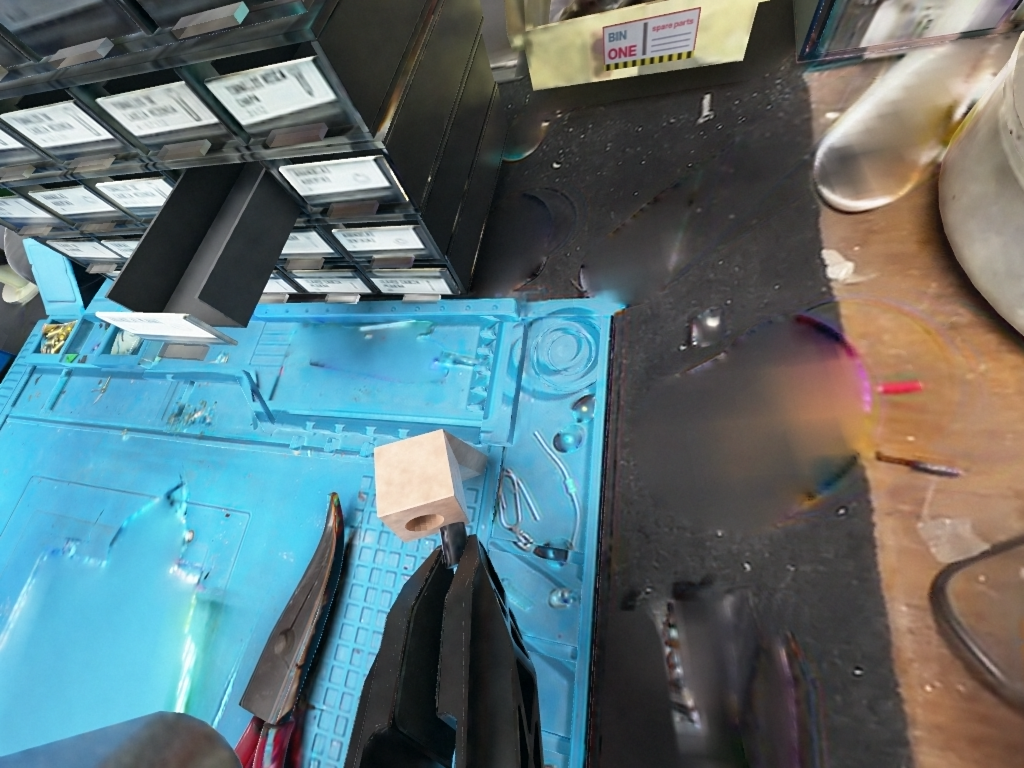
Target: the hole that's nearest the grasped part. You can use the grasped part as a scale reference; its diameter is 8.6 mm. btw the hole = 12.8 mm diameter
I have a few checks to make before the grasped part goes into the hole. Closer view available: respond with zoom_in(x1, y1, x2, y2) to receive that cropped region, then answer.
zoom_in(350, 460, 520, 630)
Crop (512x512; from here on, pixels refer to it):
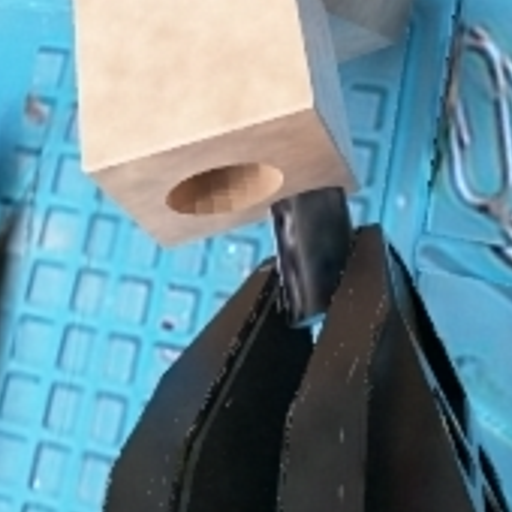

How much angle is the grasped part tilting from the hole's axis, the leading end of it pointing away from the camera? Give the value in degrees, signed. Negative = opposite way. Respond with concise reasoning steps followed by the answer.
If it were straight, the grasped part would be seen about 69° from end-on
It's seen about 80° from end-on
Its tail end leans 80 - 69 = 11° away from the camera, so its leading end points toward the camera
=> -11
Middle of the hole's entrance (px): x=225, y=190
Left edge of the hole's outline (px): x=165, y=203
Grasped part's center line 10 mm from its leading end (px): x=324, y=292
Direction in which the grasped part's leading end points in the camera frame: [-0.26, -0.85, 0.46]
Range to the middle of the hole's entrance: 14.4 cm
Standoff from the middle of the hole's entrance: 3.1 mm
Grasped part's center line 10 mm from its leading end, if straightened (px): x=322, y=289
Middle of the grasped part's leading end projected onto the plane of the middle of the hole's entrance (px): x=302, y=172
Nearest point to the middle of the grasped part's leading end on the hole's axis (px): x=228, y=216
